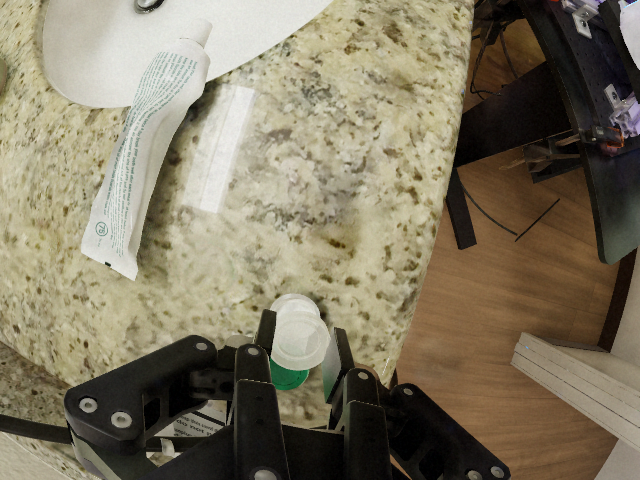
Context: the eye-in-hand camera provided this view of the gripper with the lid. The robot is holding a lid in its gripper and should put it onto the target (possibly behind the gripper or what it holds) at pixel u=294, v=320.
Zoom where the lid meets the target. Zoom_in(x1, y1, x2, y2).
zoom_in(250, 280, 350, 380)
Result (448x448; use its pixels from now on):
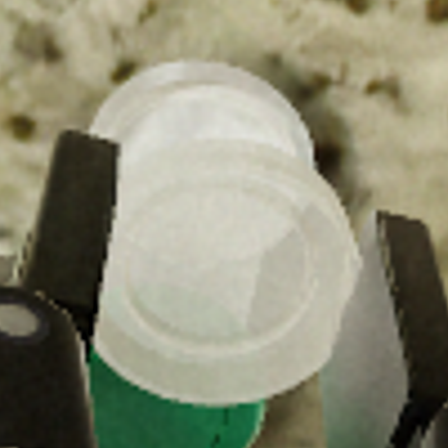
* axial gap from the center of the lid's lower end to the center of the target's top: 31.2 mm
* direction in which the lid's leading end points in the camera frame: [-0.07, -0.23, 0.97]
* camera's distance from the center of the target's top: 19.5 cm
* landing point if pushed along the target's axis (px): (219, 176)
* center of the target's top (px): (198, 183)
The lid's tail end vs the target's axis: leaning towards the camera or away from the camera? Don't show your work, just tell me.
away
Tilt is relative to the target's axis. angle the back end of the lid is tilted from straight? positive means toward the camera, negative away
-10.4°
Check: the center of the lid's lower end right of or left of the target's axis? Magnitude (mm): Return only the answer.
right, 2.8 mm
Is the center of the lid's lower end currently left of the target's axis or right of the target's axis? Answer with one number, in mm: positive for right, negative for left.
2.8
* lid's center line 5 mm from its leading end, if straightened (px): (217, 272)
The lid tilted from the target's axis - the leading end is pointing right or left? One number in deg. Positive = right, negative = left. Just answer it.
-1.4
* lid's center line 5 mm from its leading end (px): (218, 279)
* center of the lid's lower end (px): (217, 256)
